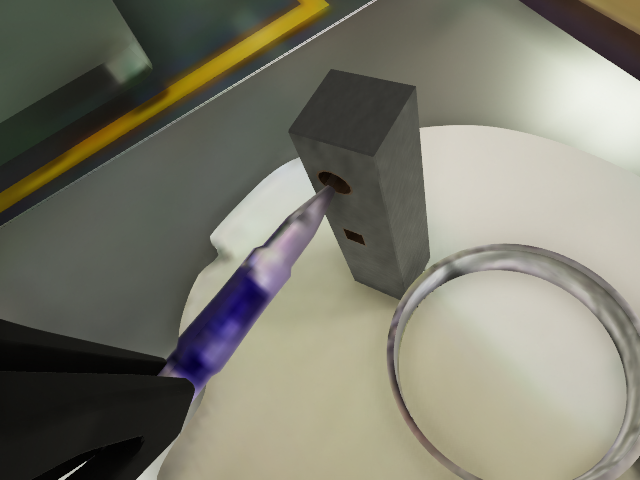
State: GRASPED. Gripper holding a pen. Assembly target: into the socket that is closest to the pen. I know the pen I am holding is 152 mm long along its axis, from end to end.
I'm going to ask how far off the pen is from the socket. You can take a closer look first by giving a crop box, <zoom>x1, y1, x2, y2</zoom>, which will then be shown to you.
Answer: <zoom>230, 140, 380, 290</zoom>
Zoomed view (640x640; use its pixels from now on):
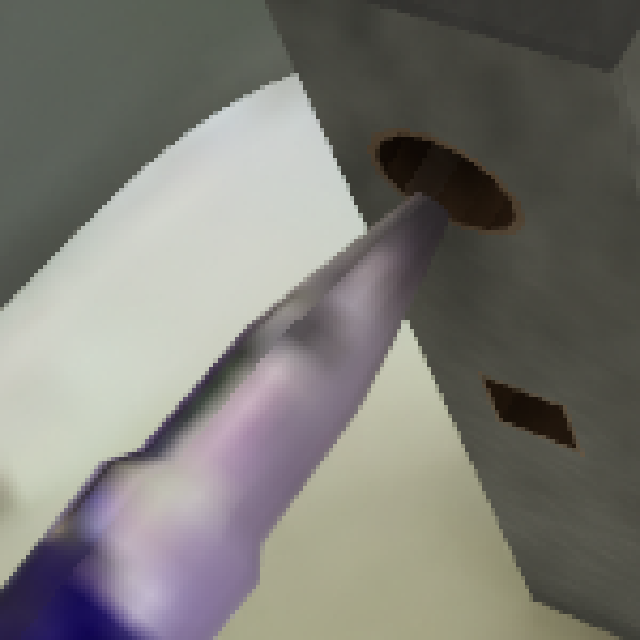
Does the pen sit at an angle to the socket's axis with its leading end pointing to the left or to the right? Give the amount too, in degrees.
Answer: right, 6°
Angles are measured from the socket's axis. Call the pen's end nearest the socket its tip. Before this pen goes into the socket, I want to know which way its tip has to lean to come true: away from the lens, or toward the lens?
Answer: Away from the lens
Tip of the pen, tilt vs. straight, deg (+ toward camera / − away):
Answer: 3°
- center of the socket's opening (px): [445, 185]
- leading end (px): [432, 206]
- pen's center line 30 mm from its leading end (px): [144, 576]
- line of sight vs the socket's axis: 65°
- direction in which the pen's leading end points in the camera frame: [0.58, -0.77, 0.26]
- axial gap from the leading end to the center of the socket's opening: 1.8 mm
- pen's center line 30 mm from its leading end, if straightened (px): [188, 600]
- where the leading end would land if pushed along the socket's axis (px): [446, 184]
